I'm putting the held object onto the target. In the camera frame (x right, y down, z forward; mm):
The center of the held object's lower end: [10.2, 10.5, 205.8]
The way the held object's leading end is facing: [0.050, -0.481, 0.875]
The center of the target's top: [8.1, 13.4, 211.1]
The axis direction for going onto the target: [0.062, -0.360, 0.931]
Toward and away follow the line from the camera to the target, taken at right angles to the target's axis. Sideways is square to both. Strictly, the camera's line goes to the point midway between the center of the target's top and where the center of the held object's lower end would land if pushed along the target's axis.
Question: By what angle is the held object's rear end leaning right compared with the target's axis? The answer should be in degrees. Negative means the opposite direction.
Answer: 1

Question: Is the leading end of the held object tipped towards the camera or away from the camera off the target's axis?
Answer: Towards

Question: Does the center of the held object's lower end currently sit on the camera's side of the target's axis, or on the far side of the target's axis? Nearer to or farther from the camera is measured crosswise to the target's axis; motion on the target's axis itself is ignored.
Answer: Camera's side
